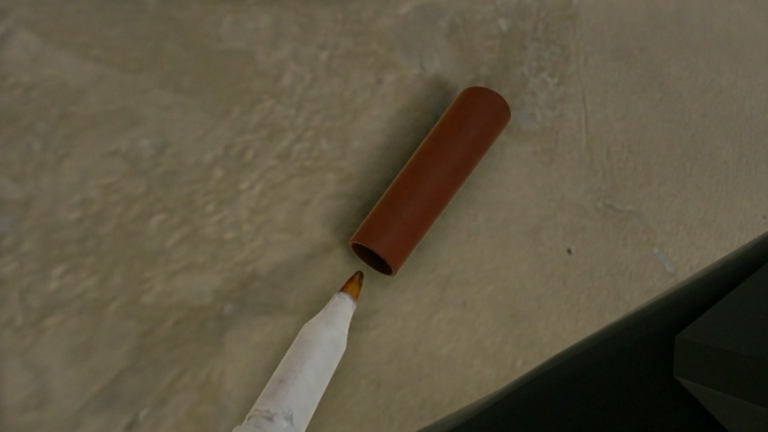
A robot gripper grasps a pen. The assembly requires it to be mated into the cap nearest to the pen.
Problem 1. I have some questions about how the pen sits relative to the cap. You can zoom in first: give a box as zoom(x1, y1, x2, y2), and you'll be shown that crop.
zoom(250, 200, 440, 390)
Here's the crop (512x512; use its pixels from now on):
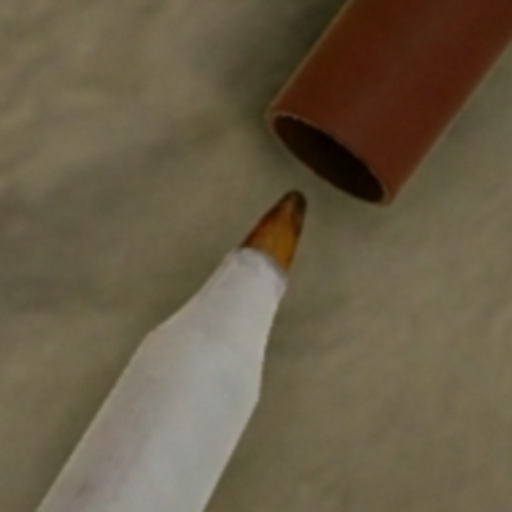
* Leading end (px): x=299, y=194
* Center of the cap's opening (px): x=328, y=158
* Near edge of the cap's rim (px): x=340, y=143
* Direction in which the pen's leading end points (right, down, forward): [0.36, -0.62, 0.70]
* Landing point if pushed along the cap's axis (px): x=331, y=151
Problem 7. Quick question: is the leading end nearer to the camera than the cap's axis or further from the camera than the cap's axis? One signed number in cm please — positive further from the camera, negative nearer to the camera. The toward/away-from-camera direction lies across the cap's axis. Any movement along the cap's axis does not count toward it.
-0.18
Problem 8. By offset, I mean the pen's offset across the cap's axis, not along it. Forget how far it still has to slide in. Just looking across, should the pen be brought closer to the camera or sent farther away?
farther away
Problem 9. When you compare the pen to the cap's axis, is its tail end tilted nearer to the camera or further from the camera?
Nearer
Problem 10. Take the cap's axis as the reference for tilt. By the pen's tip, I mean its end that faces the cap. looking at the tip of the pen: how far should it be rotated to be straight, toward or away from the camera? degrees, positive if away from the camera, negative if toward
-24°
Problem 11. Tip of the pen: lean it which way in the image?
Right
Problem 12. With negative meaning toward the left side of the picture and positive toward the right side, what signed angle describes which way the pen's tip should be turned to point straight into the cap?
+6°
